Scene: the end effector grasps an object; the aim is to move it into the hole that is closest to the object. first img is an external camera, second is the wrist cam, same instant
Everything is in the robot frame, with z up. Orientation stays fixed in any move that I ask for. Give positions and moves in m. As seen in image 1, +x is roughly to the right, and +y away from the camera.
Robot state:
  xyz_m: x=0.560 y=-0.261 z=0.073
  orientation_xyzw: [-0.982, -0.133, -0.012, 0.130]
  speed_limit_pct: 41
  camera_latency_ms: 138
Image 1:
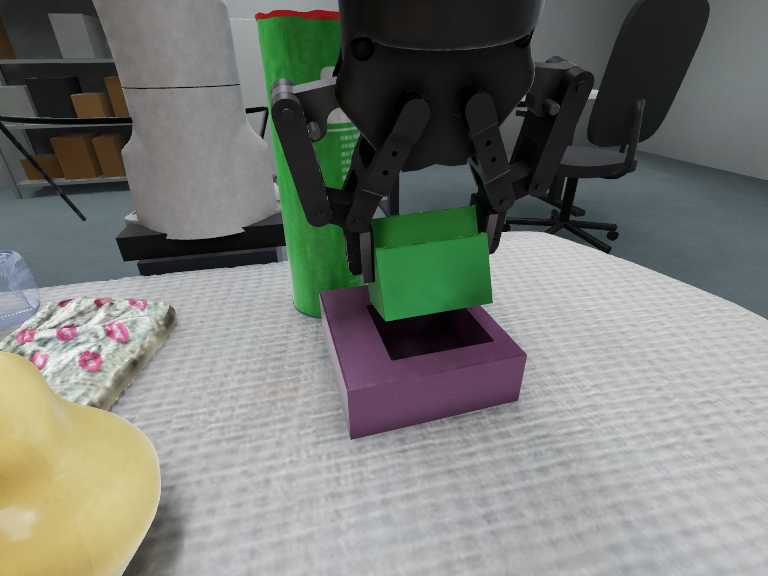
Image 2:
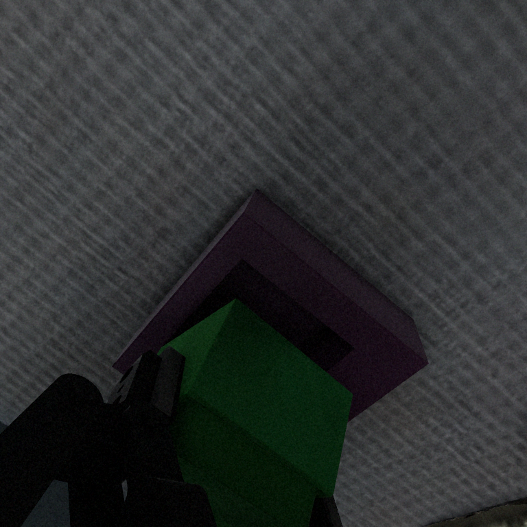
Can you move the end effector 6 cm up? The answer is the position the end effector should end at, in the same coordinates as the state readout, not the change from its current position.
x=0.560 y=-0.261 z=0.133
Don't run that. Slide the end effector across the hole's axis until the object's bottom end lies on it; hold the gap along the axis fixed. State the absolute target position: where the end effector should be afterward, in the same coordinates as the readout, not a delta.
x=0.561 y=-0.261 z=0.073
